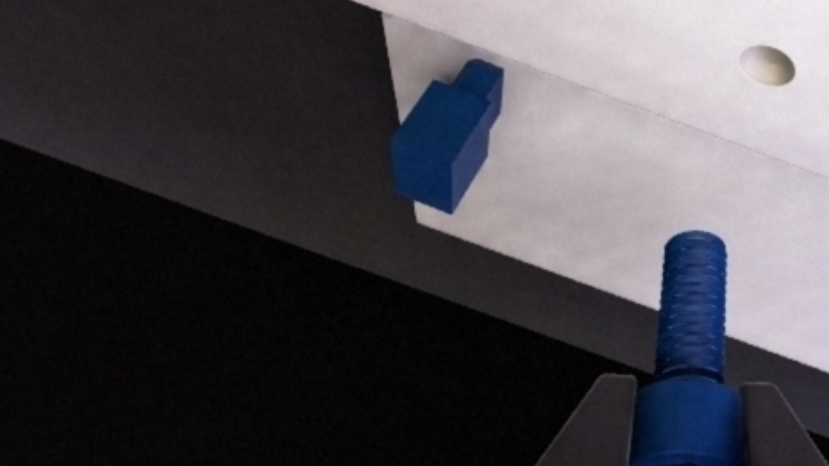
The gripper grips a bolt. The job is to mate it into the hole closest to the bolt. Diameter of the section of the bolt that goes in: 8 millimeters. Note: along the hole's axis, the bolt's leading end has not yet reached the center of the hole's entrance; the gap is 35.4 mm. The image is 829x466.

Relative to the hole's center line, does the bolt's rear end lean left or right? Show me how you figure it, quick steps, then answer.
Leading end at (696, 248)
20 mm back along its center line: (687, 399)
If it were straight, that would be at (642, 398)
The difference has a component of 42.9 px right
At about 8.88 px/mm, that's 42.9 / 8.88 = 4.8 mm
Its rear end leans asin(4.8 / 20) = 14° that way, so its leading end points left
Final answer: Right

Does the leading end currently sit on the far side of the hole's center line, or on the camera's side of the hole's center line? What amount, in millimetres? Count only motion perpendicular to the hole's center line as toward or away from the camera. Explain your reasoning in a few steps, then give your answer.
Leading end at (696, 248), hole at (766, 66)
Gap along the axis ≈ 35.4 mm
Pushed straight in, it lands at (764, 58)
Its miss has a component of 7.1 px towards the camera
Scale that way ≈ 4.24 px/mm
Offset = 7.1 / 4.24 = 1.7 mm
Final answer: Camera's side, 1.7 mm

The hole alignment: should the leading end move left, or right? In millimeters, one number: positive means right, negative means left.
0.8

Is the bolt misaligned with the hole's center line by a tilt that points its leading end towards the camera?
No

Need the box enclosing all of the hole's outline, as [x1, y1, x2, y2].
[739, 46, 794, 86]

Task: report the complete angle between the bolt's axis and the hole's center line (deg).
16°
